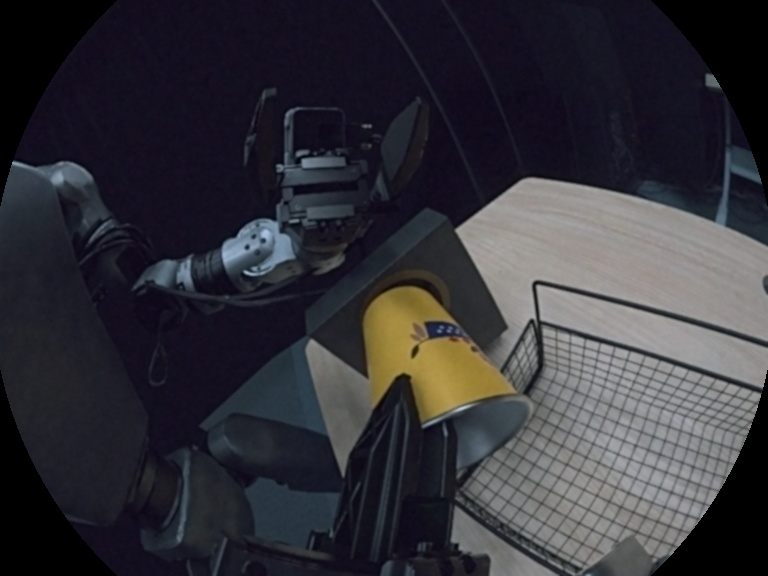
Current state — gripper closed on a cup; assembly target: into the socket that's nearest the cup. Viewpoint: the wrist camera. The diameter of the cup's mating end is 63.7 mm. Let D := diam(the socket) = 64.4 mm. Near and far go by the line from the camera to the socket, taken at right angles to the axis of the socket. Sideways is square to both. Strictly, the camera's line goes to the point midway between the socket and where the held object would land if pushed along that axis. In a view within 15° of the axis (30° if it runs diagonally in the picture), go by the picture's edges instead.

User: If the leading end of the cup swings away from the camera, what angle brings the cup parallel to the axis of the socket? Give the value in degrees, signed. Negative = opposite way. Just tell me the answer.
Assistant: 2

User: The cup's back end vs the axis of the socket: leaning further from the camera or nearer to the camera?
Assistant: further

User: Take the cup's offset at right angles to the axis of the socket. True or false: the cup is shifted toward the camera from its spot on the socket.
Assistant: True

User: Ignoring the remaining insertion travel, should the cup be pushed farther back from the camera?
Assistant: Yes.

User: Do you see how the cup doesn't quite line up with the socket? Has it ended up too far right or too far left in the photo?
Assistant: It's ended up too far left.

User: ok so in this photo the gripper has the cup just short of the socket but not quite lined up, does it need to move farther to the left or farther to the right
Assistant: farther to the right

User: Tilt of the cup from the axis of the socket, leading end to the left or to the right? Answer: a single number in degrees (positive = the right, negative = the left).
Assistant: 5

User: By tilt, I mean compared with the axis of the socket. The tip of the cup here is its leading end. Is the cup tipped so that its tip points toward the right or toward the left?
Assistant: Its tip points toward the right.
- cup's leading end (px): (400, 318)
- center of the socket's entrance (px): (407, 314)
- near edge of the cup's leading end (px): (383, 292)
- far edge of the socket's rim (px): (422, 338)
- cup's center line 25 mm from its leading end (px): (410, 339)
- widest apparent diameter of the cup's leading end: 75 px
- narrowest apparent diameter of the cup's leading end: 56 px
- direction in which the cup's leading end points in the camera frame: [-0.22, -0.51, 0.83]
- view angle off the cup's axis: 41 deg
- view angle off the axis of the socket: 39 deg
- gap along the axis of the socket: 0.75 cm
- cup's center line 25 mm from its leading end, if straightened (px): (412, 336)
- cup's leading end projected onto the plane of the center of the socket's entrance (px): (397, 313)
